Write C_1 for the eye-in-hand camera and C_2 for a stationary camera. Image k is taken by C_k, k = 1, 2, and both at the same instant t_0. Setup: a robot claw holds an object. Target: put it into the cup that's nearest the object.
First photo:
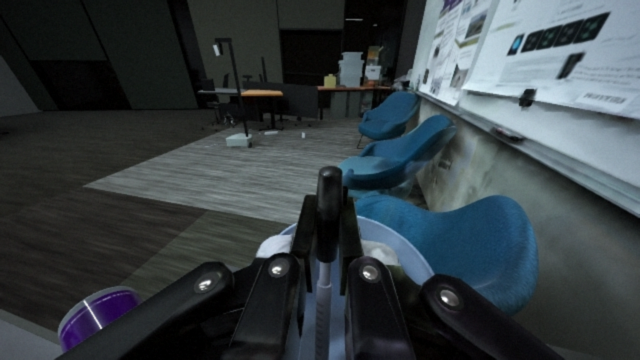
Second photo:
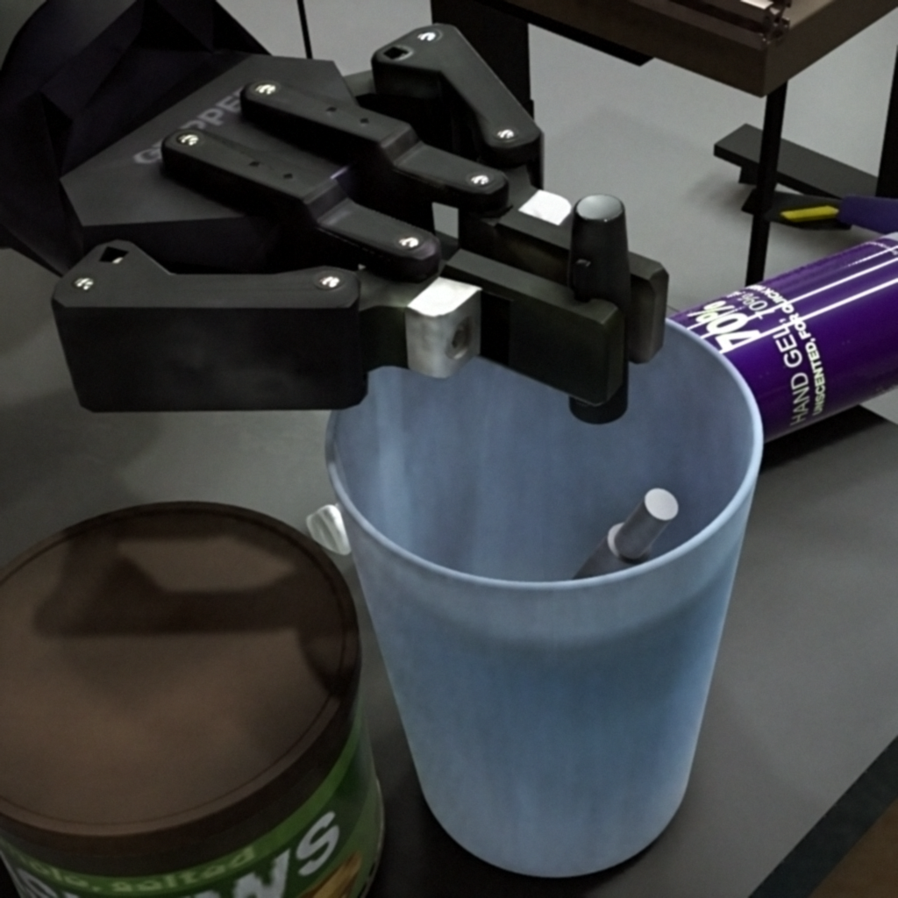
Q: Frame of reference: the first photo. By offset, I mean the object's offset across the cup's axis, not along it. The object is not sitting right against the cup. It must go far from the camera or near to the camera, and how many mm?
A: Near to the camera, by 8.0 mm.
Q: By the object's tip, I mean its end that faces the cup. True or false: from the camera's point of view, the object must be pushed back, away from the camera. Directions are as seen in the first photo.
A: False
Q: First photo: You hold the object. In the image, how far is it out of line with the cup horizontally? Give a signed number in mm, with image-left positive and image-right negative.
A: +9.4 mm
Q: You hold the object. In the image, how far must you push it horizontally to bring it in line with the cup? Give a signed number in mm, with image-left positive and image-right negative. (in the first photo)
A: -9.4 mm
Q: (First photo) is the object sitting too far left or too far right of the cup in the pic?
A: too far left
